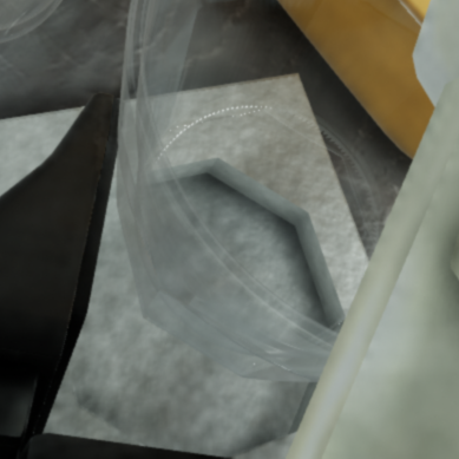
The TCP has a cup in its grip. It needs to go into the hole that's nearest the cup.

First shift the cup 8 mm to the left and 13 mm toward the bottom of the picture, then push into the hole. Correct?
No. Tilt the cup's rear end 2° to the right and 4° toward the top of the picture, pivoting on its leading end. Then make that move, and slide it straight in.
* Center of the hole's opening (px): (204, 298)
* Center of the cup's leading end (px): (251, 230)
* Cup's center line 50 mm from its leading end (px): (323, 158)
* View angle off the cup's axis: 22°

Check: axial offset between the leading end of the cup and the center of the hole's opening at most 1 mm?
No
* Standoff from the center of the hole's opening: 10 mm
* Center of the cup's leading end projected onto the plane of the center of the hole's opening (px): (238, 244)
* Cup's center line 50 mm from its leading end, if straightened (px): (333, 142)
